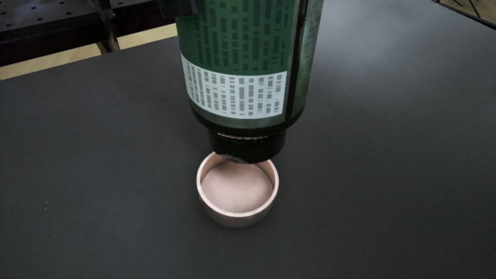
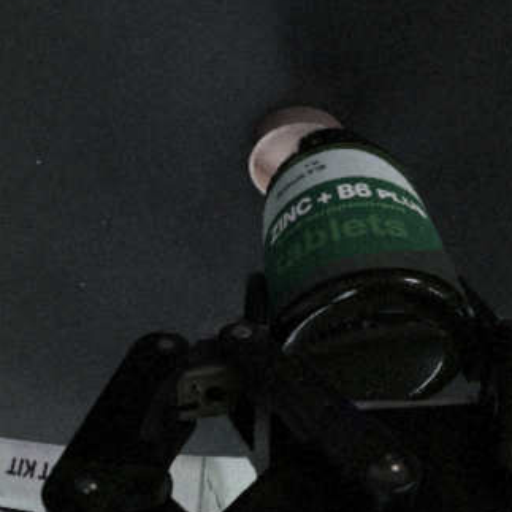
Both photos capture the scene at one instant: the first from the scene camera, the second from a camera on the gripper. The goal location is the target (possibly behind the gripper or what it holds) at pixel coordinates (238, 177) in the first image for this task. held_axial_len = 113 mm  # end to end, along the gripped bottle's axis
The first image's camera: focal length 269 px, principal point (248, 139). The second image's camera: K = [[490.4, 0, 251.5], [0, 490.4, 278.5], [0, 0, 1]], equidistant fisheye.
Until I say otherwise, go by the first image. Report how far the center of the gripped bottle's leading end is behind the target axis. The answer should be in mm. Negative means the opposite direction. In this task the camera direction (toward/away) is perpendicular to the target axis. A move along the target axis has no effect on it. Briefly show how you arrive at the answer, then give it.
The first image: leading end at (247, 136), target at (238, 177)
The second image: leading end at (331, 174), target at (301, 167)
Let g be the gap along the axis, d the offset away from the first image's camera, and s the offset to the right in the first image
s ≈ 3.0 mm
In the first image it looks 26.1 mm out along the axis: 0.52 g + 0.85 d - 0.01 s = 26.1
In the second image it looks 4.1 mm out along the axis: 0.6 g - 0.59 d + 0.54 s = 4.1
Solving: g = 21.5 mm, d = 17.6 mm
Answer: 17.6
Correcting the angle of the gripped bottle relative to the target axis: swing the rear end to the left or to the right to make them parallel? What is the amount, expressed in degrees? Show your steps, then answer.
Leading end at (247, 136)
50 mm back along its center line: (247, 62)
If it were straight, that would be at (254, 70)
The difference has a component of 8.0 px to the left
At about 2.02 px/mm, that's 8.0 / 2.02 = 4.0 mm
Its rear end leans asin(4.0 / 50) = 5° that way, so its leading end points to the right
Answer: 5 degrees right
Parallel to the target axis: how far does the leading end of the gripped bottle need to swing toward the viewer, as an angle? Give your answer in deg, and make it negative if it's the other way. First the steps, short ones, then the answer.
Leading end at (247, 136)
50 mm back along its center line: (247, 62)
If it were straight, that would be at (254, 70)
The difference has a component of 8.5 px away from the viewer
At about 1.21 px/mm, that's 8.5 / 1.21 = 7.0 mm
Its rear end leans asin(7.0 / 50) = 8° that way, so its leading end points toward the viewer
Answer: -8
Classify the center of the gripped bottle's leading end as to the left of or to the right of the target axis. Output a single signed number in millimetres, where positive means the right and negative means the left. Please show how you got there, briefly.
Leading end at (247, 136), target at (238, 177)
Gap along the axis ≈ 21.4 mm
Pushed straight in, it lands at (244, 156)
Its miss has a component of 4.5 px to the right
Scale that way ≈ 1.49 px/mm
Offset = 4.5 / 1.49 = 3.0 mm
Answer: 3.0
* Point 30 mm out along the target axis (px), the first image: (240, 149)
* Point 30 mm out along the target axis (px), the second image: (303, 205)
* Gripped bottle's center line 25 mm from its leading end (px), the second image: (338, 202)
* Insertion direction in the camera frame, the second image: [0.04, -0.76, 0.65]
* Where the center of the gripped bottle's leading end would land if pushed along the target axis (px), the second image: (328, 148)
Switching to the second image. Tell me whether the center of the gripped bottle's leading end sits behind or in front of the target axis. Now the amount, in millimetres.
10.2 mm in front
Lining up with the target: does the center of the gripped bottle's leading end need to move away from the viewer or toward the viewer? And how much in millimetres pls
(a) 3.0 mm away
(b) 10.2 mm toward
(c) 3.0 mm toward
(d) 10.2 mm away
d
